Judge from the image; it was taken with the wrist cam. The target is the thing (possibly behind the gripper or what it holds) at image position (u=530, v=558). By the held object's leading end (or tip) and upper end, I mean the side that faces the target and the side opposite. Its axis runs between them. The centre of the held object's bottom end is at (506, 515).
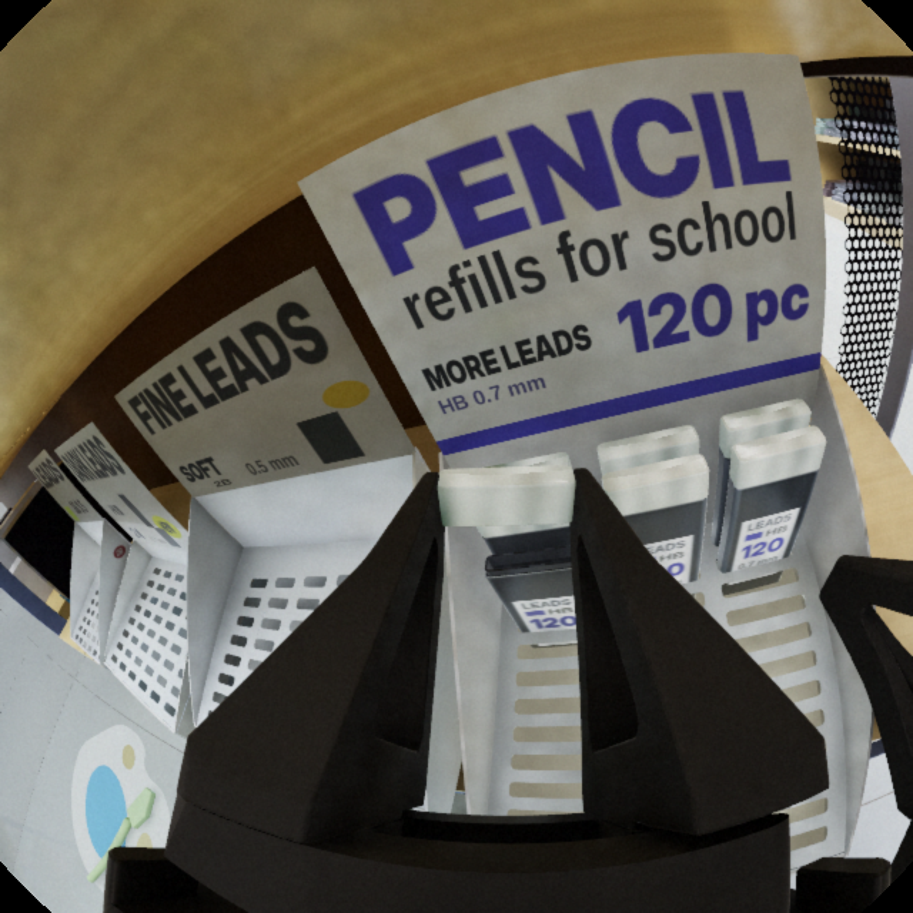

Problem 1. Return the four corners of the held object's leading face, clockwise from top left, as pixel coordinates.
(444, 507), (569, 503), (574, 524), (440, 527)
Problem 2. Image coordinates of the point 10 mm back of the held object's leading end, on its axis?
(505, 482)
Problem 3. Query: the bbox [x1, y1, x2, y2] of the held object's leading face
[440, 503, 574, 527]
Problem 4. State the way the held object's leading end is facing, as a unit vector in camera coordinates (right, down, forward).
[0.09, 0.86, 0.50]
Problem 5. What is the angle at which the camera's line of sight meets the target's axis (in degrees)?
37
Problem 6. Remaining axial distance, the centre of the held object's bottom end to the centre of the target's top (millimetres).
33 mm
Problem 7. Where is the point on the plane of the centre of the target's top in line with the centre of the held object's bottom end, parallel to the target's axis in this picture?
(537, 582)
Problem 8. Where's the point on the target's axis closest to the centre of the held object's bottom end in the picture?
(500, 490)
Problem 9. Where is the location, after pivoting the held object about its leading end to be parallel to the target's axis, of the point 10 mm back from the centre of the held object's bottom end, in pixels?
(494, 488)
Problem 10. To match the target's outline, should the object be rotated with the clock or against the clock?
with
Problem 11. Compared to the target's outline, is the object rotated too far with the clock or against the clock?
against
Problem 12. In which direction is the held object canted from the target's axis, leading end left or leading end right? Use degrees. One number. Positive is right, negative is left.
-18
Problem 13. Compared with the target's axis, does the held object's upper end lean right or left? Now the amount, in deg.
18 deg right
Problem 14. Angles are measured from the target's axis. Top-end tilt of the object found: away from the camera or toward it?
The top end is tilted 6° away from the camera.
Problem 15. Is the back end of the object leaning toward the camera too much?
No
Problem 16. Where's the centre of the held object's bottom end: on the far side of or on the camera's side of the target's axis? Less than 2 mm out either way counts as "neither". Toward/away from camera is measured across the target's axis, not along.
Camera's side
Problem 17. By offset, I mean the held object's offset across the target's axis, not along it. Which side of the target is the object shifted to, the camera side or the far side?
The camera side, 9 mm.
